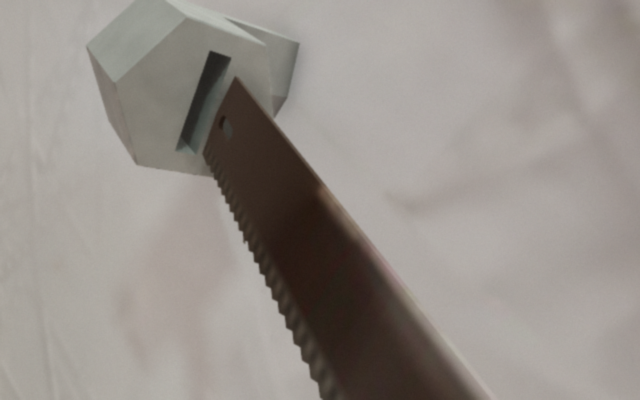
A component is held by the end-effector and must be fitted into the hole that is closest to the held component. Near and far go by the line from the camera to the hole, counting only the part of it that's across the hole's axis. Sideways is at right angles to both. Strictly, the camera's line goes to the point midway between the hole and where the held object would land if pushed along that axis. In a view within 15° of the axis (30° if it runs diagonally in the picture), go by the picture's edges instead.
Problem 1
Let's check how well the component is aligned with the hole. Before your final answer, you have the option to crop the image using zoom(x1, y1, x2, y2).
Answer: zoom(160, 0, 460, 300)
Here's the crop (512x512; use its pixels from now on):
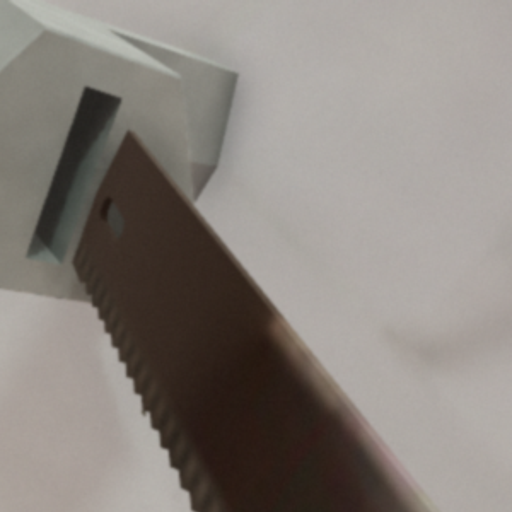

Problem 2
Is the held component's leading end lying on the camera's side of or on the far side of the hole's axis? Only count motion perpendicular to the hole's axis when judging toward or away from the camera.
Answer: far side

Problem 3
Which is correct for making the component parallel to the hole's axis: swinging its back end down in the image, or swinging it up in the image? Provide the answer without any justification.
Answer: up

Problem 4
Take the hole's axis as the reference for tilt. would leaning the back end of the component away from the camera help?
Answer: yes

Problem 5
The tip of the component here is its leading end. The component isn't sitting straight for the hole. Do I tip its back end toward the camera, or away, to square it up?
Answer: Away

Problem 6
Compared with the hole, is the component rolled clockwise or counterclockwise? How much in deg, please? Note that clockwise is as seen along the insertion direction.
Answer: clockwise, 1°

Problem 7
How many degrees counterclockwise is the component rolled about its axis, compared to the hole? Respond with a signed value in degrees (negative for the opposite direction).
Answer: -1

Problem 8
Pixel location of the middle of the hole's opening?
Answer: (72, 179)

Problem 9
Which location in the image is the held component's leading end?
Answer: (99, 194)

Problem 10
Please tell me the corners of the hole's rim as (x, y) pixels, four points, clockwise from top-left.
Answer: (85, 85), (122, 98), (61, 264), (25, 258)

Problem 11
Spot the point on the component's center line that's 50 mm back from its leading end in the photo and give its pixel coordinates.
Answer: (192, 344)

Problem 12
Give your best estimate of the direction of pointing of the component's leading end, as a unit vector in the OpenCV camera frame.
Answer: [-0.39, -0.51, 0.77]

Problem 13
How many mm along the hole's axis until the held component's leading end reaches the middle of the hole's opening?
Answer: 3 mm

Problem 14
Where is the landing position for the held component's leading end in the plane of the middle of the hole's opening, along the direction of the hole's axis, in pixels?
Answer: (93, 188)

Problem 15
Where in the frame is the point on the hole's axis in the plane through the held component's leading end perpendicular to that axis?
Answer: (79, 186)

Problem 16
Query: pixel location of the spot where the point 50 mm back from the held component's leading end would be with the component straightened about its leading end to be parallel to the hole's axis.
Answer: (243, 334)
